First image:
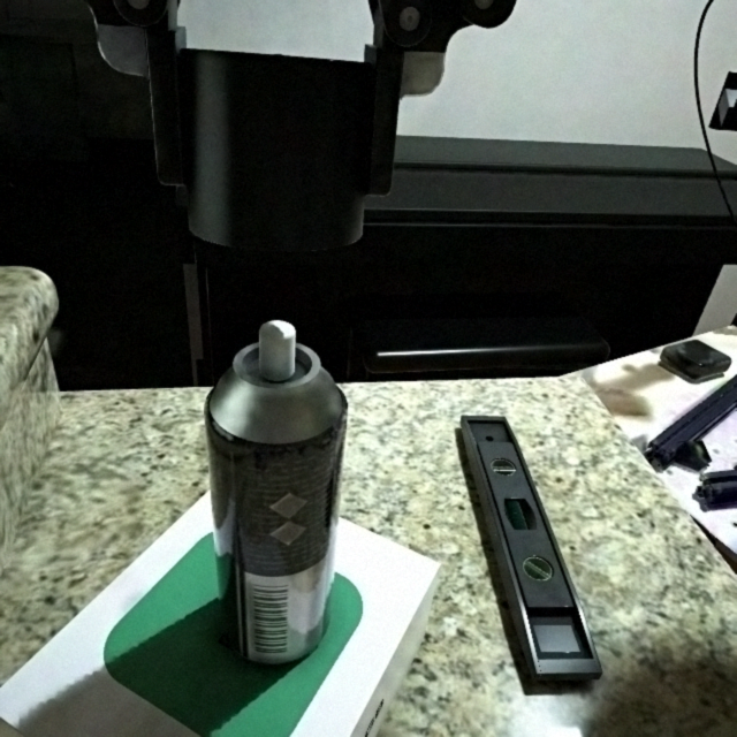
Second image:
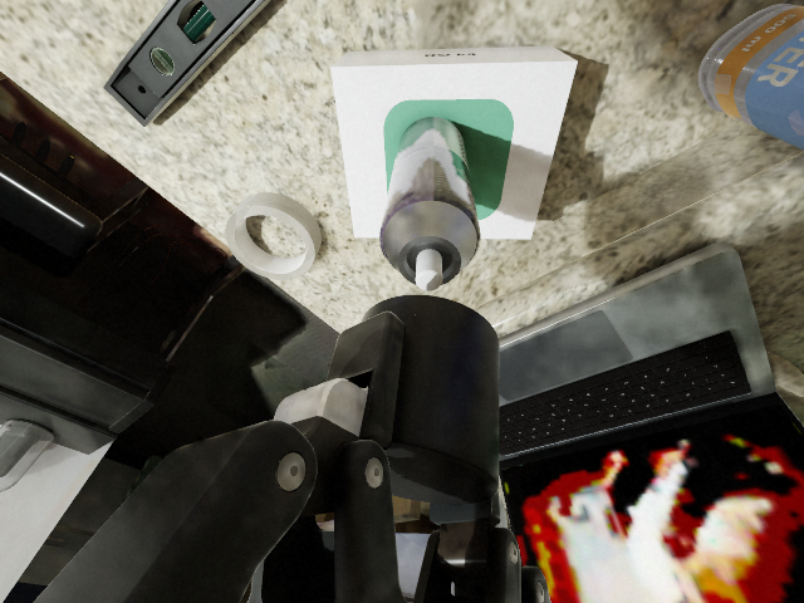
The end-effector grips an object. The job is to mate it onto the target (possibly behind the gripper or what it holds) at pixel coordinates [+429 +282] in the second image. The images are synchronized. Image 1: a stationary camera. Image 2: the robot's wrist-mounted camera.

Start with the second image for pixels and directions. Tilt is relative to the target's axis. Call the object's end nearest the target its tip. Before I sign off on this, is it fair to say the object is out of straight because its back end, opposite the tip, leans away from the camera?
Yes

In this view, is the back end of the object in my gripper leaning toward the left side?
Yes

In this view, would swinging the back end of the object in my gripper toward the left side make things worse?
Yes
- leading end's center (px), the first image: (277, 228)
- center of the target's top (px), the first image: (277, 328)
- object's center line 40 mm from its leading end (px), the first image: (277, 83)
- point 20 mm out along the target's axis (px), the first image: (277, 273)
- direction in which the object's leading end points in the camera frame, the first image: [-0.07, 0.90, 0.43]
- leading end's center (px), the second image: (427, 342)
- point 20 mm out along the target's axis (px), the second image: (428, 314)
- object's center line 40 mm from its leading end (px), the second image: (409, 452)
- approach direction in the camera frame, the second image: [0.06, -0.68, 0.73]
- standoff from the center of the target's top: 34.5 mm
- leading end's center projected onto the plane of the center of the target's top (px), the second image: (428, 282)
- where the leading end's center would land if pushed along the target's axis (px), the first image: (277, 327)

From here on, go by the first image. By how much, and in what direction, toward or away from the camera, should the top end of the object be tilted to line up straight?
8.6° toward the camera
